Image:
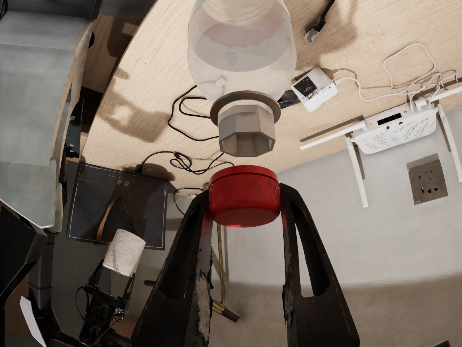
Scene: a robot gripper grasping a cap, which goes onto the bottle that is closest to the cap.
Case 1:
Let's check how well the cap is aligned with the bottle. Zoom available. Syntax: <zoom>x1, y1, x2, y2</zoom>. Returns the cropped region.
<zoom>180, 110, 310, 240</zoom>
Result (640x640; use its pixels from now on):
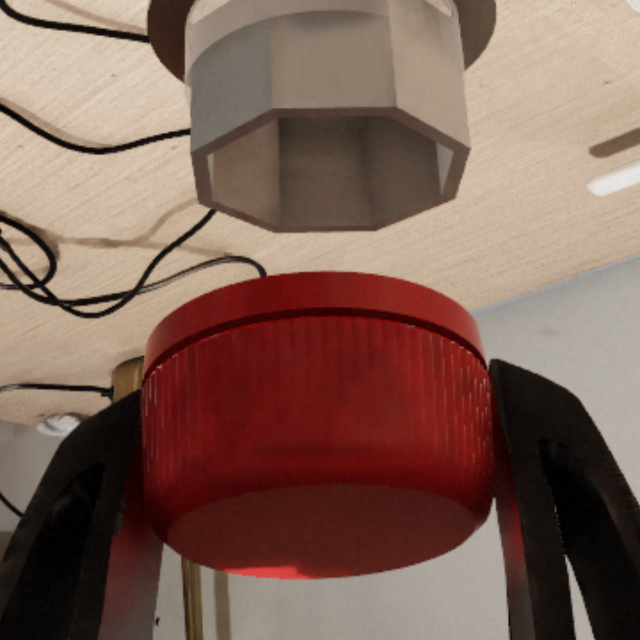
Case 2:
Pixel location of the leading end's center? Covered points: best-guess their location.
x=313, y=358
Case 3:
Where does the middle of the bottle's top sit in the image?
x=329, y=177
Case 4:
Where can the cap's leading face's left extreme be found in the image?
x=145, y=367
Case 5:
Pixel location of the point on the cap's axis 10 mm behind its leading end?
x=318, y=461
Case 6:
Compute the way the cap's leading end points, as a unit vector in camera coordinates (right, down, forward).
[-0.02, -0.87, 0.49]
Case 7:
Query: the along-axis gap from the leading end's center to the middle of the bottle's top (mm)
14.0
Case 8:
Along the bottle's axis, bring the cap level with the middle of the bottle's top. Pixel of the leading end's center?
x=308, y=218
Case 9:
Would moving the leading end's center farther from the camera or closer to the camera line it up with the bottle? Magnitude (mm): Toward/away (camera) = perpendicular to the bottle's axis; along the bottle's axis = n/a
8.5 mm closer
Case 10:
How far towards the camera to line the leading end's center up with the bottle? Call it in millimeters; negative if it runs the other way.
8.5
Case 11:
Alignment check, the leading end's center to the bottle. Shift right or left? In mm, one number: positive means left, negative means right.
-2.1
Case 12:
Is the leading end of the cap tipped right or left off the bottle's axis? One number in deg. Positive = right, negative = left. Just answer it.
-1
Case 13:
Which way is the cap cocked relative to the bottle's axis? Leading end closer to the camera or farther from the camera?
Farther
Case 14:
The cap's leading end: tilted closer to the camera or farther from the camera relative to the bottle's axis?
Farther
